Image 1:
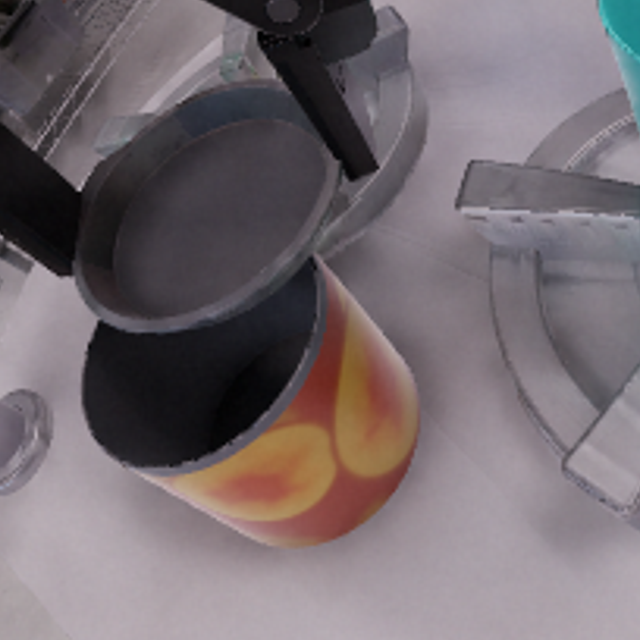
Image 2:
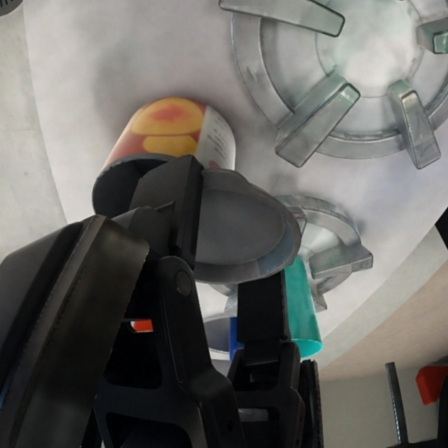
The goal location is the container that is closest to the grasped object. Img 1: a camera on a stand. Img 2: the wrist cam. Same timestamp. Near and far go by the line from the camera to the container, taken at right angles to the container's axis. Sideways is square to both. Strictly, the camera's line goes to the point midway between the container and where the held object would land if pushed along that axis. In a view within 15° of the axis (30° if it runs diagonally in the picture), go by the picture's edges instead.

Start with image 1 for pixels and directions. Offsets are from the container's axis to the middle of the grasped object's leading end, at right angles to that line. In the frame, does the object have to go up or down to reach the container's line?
It has to go down in the frame.

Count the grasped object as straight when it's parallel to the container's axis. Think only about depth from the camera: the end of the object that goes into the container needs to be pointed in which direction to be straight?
Toward the camera
